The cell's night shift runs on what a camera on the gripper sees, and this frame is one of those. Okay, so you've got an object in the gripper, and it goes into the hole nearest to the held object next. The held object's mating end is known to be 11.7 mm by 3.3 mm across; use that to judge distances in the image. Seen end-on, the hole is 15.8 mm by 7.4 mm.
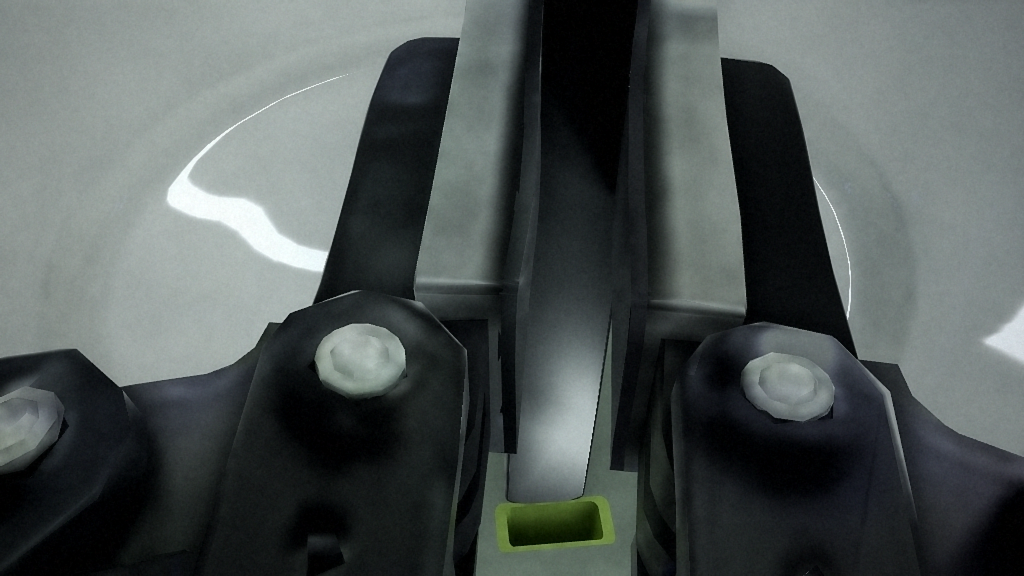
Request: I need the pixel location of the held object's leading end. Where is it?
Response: (543, 493)

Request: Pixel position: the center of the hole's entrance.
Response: (554, 523)

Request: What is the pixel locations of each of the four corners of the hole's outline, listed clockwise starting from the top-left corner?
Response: (505, 507), (597, 500), (604, 539), (509, 547)

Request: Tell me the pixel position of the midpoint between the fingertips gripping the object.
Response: (581, 68)

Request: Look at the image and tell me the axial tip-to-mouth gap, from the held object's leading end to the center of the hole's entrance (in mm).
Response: 23.7 mm

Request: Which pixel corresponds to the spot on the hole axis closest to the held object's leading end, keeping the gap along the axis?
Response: (561, 440)

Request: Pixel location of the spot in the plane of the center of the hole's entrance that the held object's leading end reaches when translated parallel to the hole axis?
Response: (538, 574)

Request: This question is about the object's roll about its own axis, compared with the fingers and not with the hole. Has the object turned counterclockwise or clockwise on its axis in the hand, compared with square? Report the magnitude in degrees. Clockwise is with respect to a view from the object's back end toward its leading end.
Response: Counterclockwise, 10°

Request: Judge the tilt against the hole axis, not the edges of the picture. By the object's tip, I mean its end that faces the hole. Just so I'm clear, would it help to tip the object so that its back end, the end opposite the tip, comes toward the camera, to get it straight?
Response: Yes

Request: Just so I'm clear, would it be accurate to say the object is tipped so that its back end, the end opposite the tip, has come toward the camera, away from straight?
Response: No

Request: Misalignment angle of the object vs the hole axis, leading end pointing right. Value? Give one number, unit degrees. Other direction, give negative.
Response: -1

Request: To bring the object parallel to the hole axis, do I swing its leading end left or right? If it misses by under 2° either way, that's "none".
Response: none

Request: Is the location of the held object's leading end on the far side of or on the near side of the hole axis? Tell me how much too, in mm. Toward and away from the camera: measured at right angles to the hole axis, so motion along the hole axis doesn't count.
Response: Near side, 9.5 mm
